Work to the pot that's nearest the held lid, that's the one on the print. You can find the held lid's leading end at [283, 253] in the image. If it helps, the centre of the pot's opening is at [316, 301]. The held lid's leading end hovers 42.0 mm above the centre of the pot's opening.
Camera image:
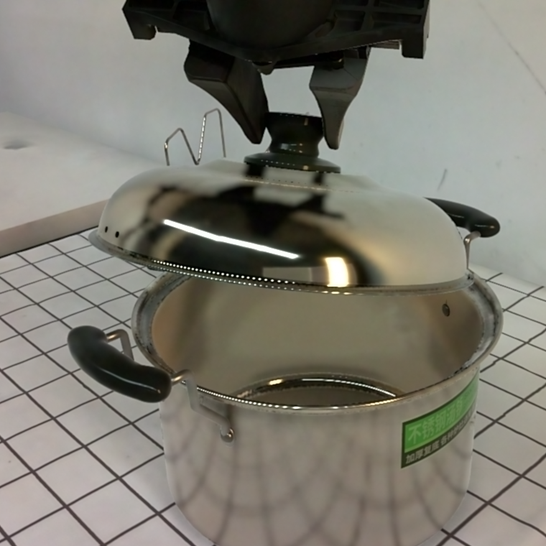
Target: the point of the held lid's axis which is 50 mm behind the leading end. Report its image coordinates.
[292, 165]

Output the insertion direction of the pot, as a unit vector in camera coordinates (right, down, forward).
[0.02, 0.90, 0.43]

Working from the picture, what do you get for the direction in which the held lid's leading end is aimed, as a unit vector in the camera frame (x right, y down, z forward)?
[-0.11, 0.98, 0.18]

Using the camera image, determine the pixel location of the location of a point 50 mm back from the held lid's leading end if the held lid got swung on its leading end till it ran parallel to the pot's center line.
[280, 169]

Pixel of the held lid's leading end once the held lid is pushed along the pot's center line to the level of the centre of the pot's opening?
[285, 317]

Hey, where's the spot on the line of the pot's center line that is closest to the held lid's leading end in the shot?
[315, 238]

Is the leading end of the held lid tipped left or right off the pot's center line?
Left

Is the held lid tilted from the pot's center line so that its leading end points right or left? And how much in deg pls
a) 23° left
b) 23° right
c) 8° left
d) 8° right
c

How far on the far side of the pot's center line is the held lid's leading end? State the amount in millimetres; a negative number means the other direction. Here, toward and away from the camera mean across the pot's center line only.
-20.2

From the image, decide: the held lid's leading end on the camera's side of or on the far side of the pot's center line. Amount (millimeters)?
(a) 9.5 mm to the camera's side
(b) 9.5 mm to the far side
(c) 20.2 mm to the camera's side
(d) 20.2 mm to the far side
c

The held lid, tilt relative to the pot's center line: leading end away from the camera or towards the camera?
Towards

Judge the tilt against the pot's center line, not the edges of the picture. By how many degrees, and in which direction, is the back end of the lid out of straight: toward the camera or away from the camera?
15°, away from the camera
